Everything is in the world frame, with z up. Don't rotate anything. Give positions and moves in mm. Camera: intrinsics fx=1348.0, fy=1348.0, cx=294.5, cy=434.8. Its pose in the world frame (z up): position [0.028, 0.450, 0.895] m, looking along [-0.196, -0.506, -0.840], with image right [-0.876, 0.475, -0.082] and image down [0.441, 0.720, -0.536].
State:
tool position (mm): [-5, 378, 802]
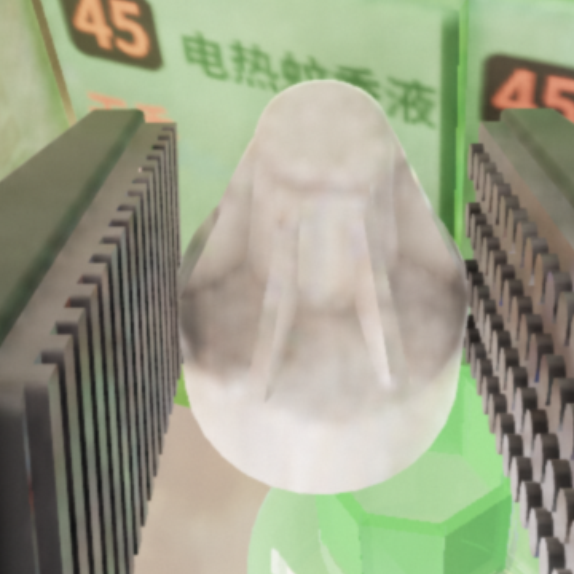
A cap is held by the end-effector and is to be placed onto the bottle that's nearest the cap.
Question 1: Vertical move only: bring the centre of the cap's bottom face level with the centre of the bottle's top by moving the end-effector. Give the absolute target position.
[-5, 378, 797]
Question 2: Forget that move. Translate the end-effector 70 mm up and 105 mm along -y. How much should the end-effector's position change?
[0, -105, 70]
